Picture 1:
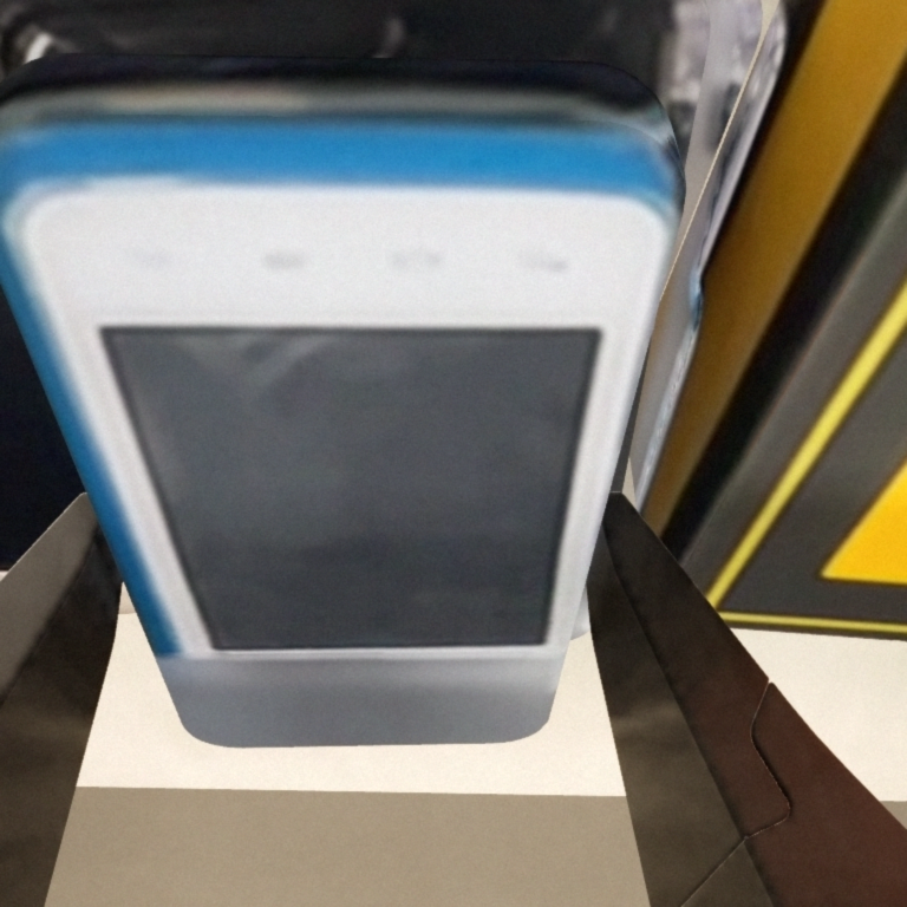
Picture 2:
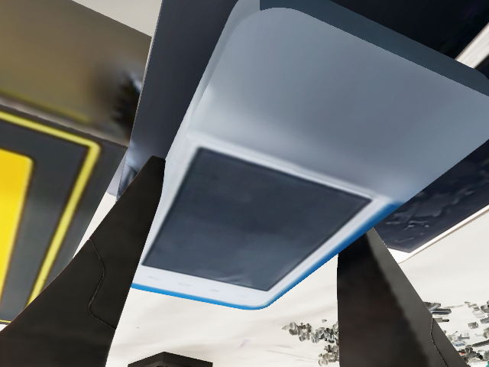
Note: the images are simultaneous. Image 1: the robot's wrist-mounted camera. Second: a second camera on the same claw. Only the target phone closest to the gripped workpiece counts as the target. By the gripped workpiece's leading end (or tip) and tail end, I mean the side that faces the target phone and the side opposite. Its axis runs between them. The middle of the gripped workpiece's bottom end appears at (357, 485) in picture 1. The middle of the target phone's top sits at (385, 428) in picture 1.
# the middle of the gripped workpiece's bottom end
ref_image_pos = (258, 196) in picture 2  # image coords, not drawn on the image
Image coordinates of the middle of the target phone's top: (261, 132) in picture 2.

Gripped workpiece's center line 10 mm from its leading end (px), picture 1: (355, 549)
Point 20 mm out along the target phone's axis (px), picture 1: (378, 539)
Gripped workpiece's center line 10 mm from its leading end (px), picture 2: (258, 224)
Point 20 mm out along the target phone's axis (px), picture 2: (263, 183)
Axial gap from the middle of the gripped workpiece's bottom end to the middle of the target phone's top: 17.7 mm
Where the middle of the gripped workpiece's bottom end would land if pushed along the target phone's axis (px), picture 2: (256, 152)
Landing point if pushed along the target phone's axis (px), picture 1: (364, 386)

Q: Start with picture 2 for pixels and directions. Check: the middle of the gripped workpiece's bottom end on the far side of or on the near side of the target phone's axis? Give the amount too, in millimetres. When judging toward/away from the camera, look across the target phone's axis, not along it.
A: 9.5 mm to the far side

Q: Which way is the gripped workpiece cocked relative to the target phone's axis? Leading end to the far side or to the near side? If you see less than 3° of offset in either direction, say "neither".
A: neither

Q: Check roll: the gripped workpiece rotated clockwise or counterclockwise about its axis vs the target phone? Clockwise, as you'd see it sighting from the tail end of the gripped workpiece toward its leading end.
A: Clockwise

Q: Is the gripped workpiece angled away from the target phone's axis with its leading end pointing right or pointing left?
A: Right

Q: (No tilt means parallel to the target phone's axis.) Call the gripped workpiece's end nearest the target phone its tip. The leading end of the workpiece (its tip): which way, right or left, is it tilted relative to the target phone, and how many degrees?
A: Right, 2°

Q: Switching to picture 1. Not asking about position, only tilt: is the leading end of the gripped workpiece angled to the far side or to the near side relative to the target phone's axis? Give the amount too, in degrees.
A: 0°
